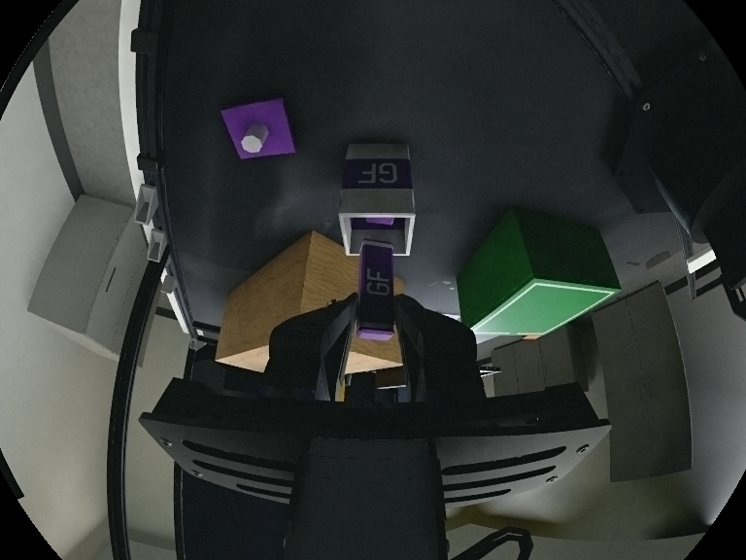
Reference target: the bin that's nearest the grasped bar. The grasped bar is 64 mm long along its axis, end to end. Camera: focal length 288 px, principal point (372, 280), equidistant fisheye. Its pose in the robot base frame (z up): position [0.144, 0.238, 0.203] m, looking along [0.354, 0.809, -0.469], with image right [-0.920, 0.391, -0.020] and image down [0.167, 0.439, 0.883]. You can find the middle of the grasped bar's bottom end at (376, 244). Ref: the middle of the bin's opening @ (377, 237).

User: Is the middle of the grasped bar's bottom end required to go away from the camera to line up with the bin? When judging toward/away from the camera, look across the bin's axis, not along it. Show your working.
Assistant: Leading end at (376, 244), bin at (377, 237)
Gap along the axis ≈ 11.7 mm
Pushed straight in, it lands at (376, 230)
Its miss has a component of 6.5 px towards the camera
Scale that way ≈ 0.86 px/mm
Offset = 6.5 / 0.86 = 7.6 mm
Final answer: yes
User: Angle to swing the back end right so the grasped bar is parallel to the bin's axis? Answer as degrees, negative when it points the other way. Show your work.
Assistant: Leading end at (376, 244)
50 mm back along its center line: (375, 314)
If it were straight, that would be at (374, 315)
The difference has a component of 0.4 px right
At about 1.71 px/mm, that's 0.4 / 1.71 = 0.2 mm
Its back end leans asin(0.2 / 50) = 0° that way
Final answer: 0
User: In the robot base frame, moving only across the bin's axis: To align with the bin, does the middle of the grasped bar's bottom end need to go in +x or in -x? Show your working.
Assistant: Move right ≈ 0.6 mm, along [-0.92, 0.39, 0.00]
Move away from the camera ≈ 7.5 mm, along [0.39, 0.92, 0.00]
x: 0.6 × -0.92 + 7.5 × 0.39 = 2.4 mm
Final answer: +x
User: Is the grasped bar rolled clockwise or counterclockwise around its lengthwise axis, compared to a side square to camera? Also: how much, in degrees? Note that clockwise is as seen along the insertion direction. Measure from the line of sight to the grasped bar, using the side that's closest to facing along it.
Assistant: clockwise, 13°
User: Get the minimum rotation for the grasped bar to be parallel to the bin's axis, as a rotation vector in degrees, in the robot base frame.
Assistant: [-2, 1, 0]
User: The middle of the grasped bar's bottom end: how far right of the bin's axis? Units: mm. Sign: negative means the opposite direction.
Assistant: -0.6
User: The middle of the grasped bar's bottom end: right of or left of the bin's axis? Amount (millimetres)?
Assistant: left, 0.6 mm
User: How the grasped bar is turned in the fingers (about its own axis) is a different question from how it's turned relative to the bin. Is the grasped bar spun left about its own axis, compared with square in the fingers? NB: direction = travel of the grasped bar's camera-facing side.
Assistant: no
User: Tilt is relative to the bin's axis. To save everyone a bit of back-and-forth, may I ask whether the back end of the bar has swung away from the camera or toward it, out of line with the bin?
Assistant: Toward
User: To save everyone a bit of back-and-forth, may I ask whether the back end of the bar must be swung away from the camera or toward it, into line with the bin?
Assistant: Away
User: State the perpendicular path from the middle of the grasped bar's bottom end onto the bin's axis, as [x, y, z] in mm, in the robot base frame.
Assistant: [2.4, 7.2, 0.0]
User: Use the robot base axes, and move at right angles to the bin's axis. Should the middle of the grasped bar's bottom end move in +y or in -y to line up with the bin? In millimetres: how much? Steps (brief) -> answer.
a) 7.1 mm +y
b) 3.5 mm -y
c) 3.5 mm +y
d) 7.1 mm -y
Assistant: Move right ≈ 0.6 mm, along [-0.92, 0.39, 0.00]
Move away from the camera ≈ 7.5 mm, along [0.39, 0.92, 0.00]
y: 0.6 × 0.39 + 7.5 × 0.92 = 7.1 mm
Final answer: a
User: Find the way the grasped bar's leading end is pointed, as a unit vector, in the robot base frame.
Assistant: [0.02, 0.03, -1.00]
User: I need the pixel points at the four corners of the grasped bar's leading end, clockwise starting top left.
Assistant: (363, 236), (393, 241), (388, 252), (359, 247)
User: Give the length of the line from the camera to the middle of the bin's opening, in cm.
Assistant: 20.6 cm
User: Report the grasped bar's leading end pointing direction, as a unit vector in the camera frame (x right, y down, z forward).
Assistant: [0.02, -0.87, 0.50]
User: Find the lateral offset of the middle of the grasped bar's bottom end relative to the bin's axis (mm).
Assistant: 7.6 mm
